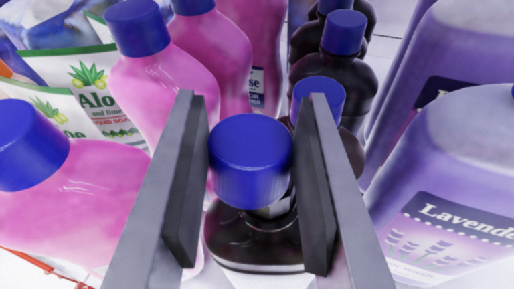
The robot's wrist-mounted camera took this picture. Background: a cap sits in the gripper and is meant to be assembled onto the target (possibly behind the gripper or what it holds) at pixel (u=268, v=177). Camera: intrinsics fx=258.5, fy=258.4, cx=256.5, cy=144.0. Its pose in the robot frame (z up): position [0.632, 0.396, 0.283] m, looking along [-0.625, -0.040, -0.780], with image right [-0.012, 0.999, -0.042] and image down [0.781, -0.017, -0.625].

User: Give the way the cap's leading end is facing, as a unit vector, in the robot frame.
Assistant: [0.14, -0.08, -0.99]
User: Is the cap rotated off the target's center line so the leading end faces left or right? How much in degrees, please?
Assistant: Left, 5 degrees
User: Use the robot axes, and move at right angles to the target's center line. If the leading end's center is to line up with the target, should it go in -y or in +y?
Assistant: +y
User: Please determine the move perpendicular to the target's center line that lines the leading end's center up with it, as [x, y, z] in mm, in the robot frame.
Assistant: [-5.6, 6.9, 0.0]
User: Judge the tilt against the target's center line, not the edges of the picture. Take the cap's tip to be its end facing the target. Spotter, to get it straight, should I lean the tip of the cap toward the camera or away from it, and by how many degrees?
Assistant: Away from the camera, 8°
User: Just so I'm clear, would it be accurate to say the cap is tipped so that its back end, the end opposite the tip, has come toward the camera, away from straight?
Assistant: No
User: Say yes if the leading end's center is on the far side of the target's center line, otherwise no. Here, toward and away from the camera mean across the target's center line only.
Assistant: No
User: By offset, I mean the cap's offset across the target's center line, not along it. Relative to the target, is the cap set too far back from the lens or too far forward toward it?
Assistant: Too far forward toward the lens, 5.2 mm.
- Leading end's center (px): (249, 176)
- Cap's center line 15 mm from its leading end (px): (250, 146)
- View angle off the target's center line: 31 degrees
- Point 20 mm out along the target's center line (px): (268, 147)
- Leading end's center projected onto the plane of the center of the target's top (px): (251, 190)
